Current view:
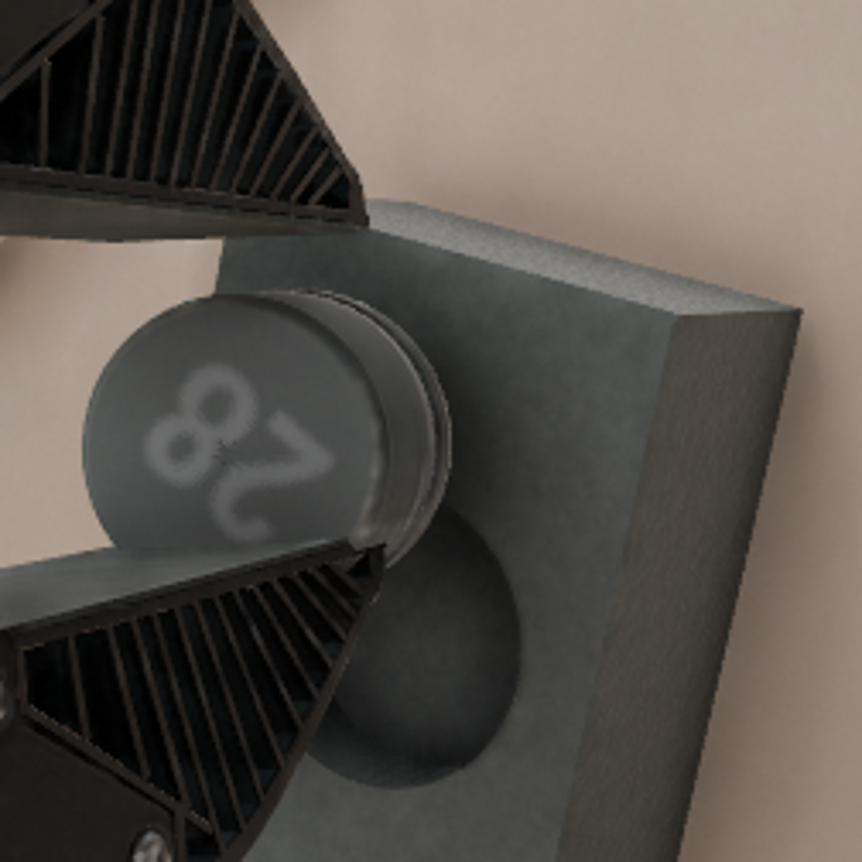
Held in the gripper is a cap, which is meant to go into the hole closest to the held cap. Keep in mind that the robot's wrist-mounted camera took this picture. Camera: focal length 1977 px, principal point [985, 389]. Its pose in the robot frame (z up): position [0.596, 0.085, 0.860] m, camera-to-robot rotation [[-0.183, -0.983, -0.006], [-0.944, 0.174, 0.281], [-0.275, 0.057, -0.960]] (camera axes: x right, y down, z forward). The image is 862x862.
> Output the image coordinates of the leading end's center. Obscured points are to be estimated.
[305, 441]
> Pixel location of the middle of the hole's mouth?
[383, 637]
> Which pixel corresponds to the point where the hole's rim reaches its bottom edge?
[417, 787]
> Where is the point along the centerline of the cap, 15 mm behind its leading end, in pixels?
[239, 451]
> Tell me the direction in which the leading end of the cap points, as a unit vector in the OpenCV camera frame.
[0.07, -0.03, 1.00]
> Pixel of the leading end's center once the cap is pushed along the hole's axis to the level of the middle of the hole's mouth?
[354, 434]
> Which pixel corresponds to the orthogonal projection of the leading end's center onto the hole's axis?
[335, 652]
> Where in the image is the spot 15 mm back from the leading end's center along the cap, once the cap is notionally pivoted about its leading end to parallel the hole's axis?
[208, 454]
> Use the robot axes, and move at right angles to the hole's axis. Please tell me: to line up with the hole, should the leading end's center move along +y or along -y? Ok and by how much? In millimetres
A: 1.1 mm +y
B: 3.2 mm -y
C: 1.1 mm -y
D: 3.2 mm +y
A
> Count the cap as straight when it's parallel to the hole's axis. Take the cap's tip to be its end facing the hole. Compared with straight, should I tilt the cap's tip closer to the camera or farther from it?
Closer to the camera.
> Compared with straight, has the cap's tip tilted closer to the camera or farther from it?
Farther from the camera.
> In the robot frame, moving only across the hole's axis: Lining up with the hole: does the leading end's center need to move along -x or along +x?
-x
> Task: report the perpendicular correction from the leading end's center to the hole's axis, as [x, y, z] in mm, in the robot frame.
[-21.5, 1.1, 0.0]
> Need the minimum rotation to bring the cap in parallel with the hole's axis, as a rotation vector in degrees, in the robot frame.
[-12, 1, 0]
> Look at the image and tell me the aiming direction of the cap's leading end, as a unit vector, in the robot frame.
[0.01, 0.21, -0.98]
